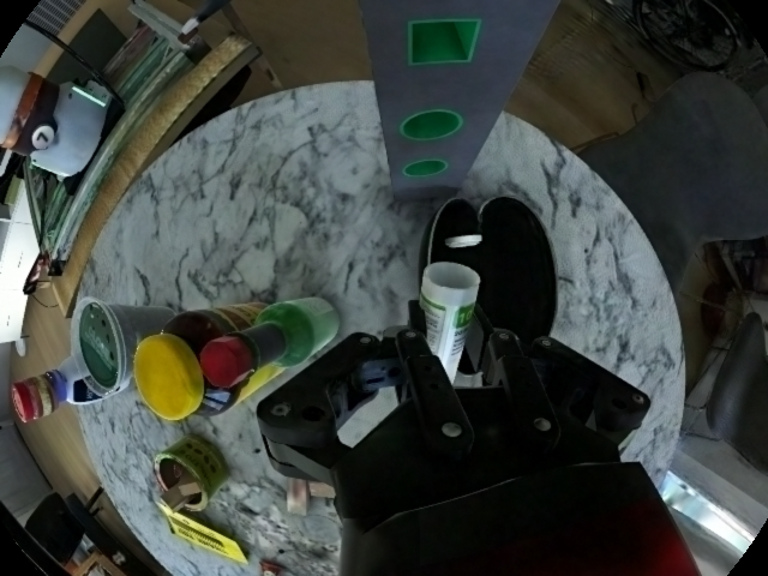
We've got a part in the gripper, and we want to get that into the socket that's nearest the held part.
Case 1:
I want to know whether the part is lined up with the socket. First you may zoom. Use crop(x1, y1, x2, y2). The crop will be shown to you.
crop(200, 20, 620, 440)
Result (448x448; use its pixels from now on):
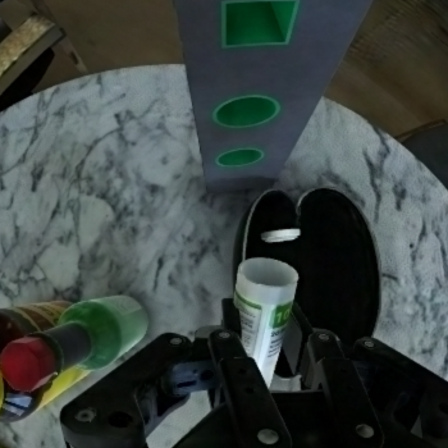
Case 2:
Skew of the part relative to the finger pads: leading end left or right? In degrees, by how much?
1 degree right
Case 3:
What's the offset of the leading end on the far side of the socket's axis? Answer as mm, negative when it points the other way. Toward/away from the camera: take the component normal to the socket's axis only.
0.5
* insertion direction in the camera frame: [-0.13, -0.99, -0.01]
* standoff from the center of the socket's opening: 79.6 mm
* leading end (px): (268, 271)
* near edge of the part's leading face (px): (265, 286)
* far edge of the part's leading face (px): (271, 258)
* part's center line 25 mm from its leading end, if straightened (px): (275, 324)
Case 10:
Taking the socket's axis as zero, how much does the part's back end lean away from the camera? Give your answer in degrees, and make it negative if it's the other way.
28
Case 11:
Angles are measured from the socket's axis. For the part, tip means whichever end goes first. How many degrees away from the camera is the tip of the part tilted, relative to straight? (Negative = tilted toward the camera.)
-28°
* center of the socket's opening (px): (246, 112)
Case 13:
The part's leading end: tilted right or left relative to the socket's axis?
right
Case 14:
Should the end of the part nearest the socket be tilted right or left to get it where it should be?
left
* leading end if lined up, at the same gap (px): (273, 270)
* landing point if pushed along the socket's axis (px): (241, 113)
